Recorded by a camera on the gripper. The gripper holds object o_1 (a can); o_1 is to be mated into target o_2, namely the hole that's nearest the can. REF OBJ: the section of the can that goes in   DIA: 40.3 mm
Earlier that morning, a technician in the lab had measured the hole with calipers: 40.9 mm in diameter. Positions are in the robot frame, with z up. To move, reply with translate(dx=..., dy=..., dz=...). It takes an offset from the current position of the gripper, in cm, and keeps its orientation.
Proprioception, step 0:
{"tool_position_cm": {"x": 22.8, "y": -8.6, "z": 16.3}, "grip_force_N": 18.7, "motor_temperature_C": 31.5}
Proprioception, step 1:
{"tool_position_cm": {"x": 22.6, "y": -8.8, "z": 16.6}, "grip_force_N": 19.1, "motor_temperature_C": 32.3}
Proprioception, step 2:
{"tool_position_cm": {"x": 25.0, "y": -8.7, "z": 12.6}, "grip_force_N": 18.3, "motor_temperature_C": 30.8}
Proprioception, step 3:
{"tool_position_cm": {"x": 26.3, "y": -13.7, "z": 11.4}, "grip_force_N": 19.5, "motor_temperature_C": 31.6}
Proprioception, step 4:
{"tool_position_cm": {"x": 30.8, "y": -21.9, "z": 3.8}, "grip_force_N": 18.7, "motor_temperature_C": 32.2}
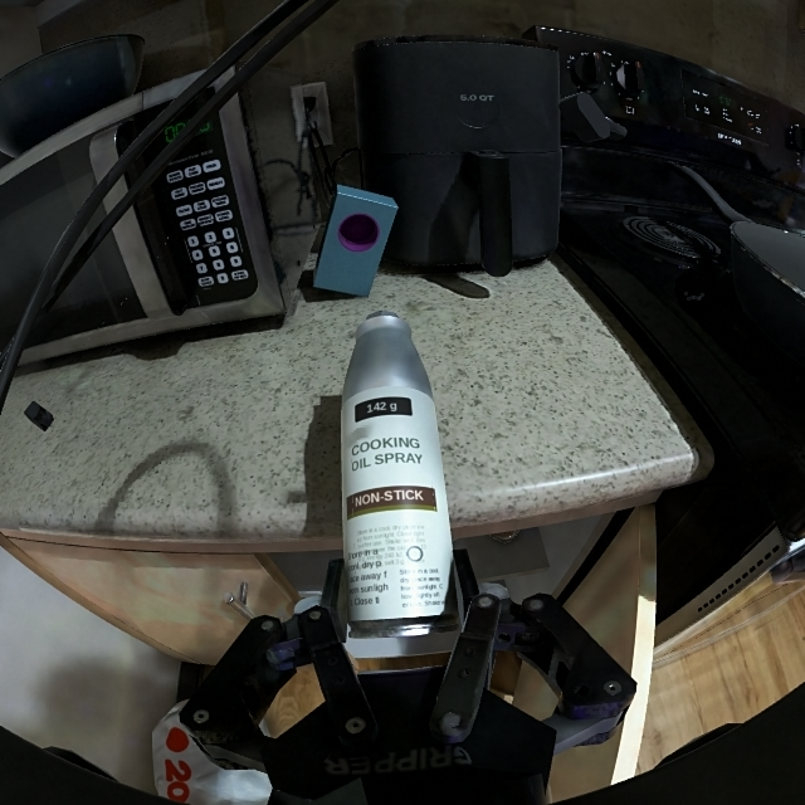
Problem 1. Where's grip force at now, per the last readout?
18.7 N
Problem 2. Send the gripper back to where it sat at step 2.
translate(dx=-5.8, dy=13.2, dz=8.8)
